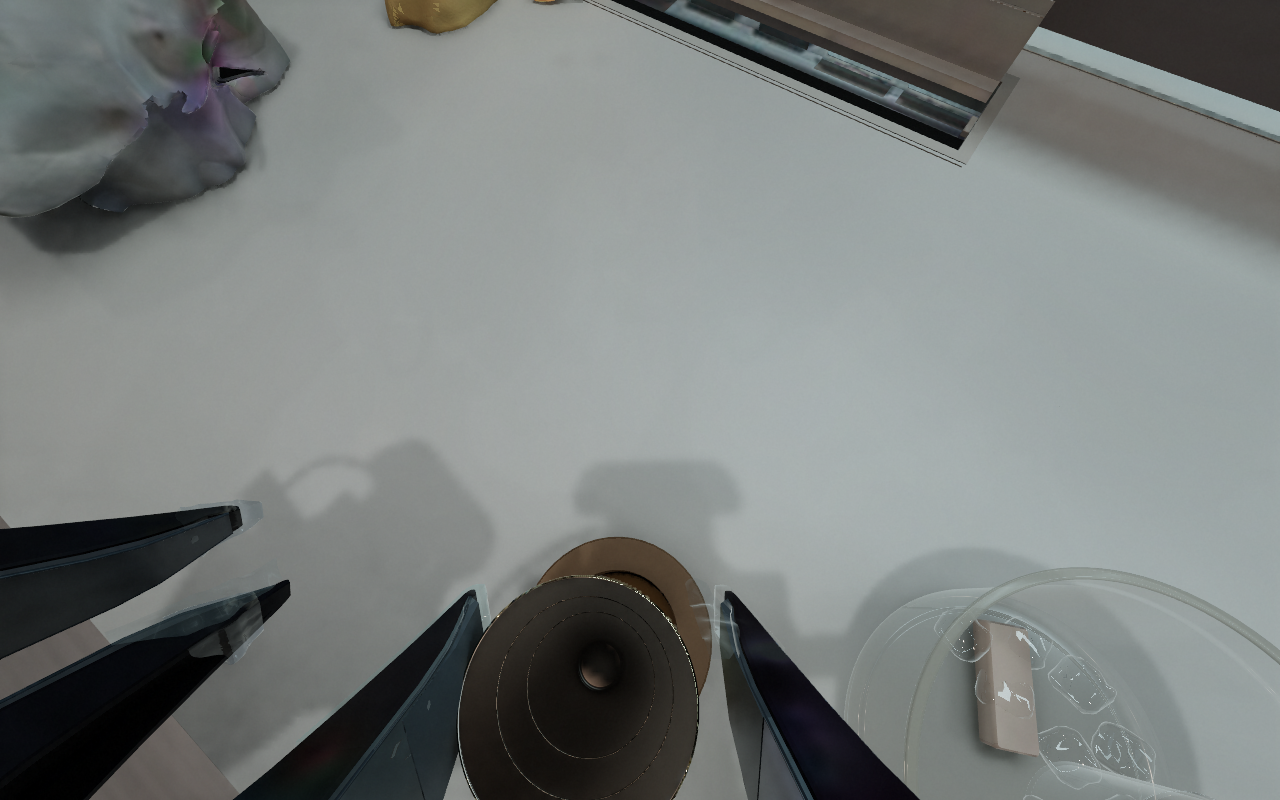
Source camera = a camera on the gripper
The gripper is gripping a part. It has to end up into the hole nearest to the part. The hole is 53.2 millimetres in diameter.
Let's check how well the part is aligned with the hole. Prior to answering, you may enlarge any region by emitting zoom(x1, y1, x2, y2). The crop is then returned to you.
zoom(490, 500, 750, 760)
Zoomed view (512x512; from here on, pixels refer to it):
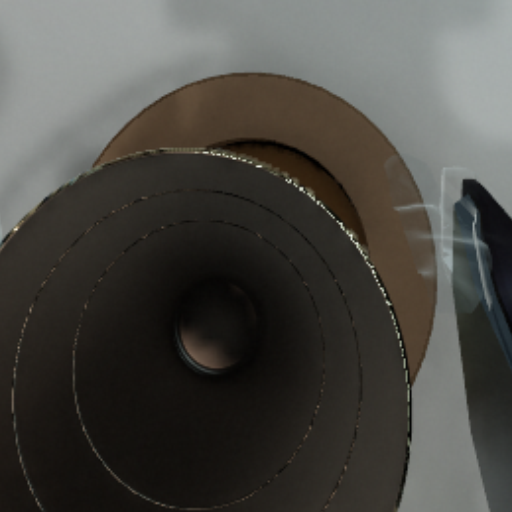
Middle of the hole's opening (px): [247, 268]
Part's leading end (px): [248, 272]
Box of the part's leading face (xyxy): [126, 143, 369, 415]
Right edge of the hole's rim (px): [370, 268]
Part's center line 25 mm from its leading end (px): [241, 285]
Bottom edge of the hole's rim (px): [244, 412]
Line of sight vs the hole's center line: 6°
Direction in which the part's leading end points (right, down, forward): [0.01, 0.37, 0.93]

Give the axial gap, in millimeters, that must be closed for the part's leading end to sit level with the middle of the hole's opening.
Hard to tell from nearly end-on: about 0 to 19 mm. A look from the side would settle it.
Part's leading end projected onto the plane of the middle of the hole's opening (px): [248, 272]
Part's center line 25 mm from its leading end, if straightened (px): [239, 285]

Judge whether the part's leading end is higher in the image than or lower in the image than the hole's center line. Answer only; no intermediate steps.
Lower

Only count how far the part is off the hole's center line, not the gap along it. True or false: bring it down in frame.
False

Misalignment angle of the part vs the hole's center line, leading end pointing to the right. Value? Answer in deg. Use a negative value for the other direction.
-1

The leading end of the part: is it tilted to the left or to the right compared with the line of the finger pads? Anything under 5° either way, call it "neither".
neither
